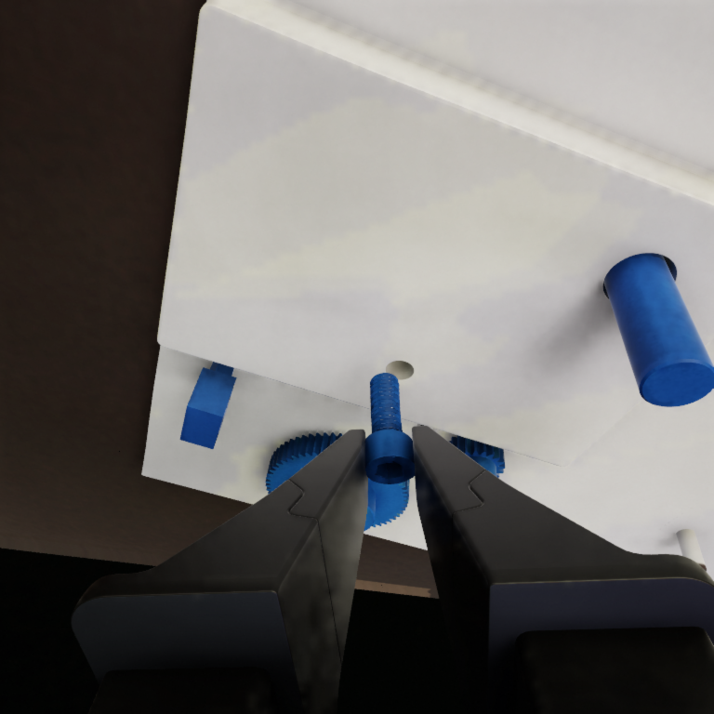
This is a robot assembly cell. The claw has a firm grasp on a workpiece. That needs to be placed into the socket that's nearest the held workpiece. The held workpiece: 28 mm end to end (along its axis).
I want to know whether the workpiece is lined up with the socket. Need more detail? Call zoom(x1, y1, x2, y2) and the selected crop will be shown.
zoom(260, 210, 530, 480)
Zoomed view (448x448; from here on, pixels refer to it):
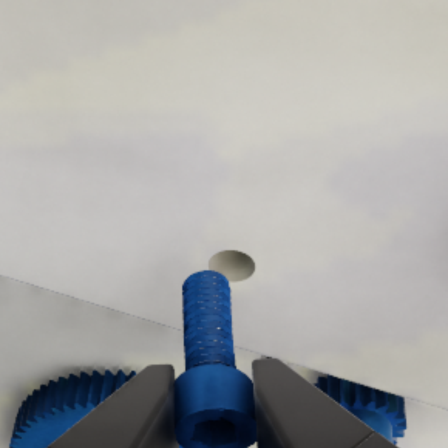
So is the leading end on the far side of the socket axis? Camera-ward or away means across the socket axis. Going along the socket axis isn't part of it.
No
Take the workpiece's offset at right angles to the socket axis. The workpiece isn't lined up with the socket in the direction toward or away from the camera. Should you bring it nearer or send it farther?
Farther
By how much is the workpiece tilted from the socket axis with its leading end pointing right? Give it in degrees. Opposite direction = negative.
-7
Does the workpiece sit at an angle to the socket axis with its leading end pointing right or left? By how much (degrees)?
Left, 7°
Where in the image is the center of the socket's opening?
(231, 266)
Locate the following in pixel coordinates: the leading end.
(206, 286)
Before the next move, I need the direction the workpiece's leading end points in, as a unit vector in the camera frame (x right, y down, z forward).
[-0.02, -0.72, 0.69]
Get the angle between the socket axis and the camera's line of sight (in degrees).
47°
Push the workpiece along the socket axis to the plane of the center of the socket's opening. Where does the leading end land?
(214, 196)
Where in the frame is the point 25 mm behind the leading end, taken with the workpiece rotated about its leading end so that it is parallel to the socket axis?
(194, 415)
